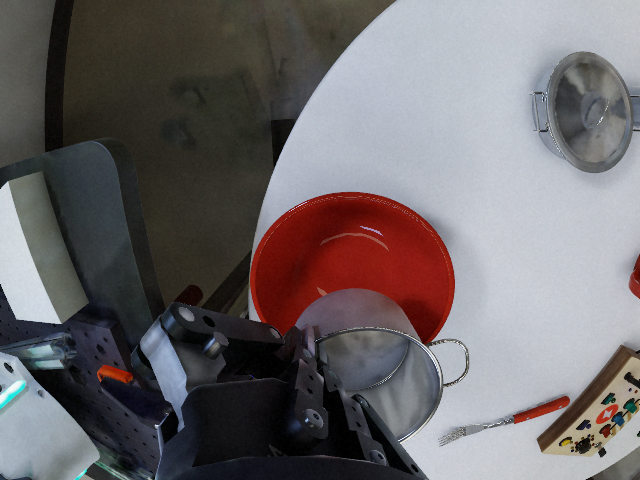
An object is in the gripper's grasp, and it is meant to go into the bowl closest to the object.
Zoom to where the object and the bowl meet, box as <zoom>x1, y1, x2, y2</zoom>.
<zoom>150, 110, 520, 480</zoom>
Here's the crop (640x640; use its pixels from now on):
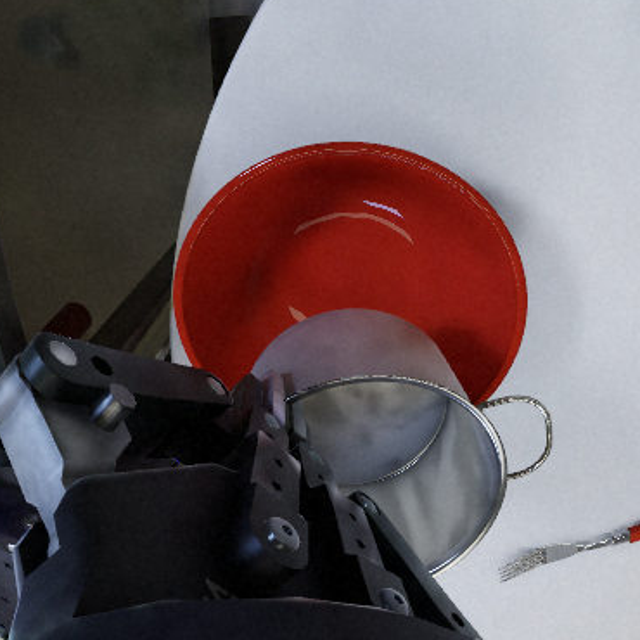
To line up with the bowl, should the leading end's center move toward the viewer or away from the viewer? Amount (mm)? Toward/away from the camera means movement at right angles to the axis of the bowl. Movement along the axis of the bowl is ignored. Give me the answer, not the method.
26.1 mm toward
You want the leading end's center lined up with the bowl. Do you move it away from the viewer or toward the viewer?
toward
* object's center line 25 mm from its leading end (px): (355,435)
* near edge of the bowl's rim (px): (361,153)
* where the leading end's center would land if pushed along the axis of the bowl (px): (352,372)
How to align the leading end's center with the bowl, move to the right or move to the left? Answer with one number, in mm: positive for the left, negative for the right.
4.6
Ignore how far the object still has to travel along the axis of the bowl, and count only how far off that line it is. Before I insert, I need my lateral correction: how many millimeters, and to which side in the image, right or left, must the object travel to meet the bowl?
4.6 mm, left
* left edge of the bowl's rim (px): (181,305)
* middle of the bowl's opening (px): (347,323)
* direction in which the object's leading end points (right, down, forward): [0.01, -0.18, 0.98]
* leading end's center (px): (349,405)
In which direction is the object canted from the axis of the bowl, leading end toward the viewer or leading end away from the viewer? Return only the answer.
away
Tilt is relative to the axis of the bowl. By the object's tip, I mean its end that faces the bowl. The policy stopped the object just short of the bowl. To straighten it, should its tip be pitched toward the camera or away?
Its tip should be pitched toward the camera.
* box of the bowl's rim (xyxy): [182, 154, 517, 449]
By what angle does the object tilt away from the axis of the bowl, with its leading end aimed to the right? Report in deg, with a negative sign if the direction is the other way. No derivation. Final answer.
-7
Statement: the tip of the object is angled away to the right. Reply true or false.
false
